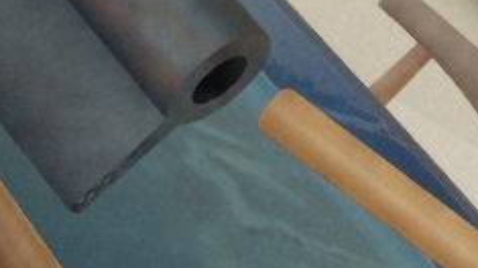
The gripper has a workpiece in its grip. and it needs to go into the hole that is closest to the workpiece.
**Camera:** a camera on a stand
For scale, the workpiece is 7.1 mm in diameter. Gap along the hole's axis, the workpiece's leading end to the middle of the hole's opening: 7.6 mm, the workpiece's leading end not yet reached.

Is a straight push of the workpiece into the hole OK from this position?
No. Tilt the workpiece's back end 12 degrees left and 3 degrees towards the camera, pivoting on its leading end. Move the workpiece 3.1 mm left and 1.0 mm towards the camera. Then guide it straight in.
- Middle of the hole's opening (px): (219, 80)
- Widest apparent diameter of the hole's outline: 70 px
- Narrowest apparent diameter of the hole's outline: 26 px
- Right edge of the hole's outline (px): (246, 58)
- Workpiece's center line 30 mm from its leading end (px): (448, 240)
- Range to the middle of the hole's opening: 15.6 cm
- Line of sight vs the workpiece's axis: 75 degrees
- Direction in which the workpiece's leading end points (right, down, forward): [-0.79, -0.60, 0.11]
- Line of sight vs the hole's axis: 69 degrees
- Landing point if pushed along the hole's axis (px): (238, 67)
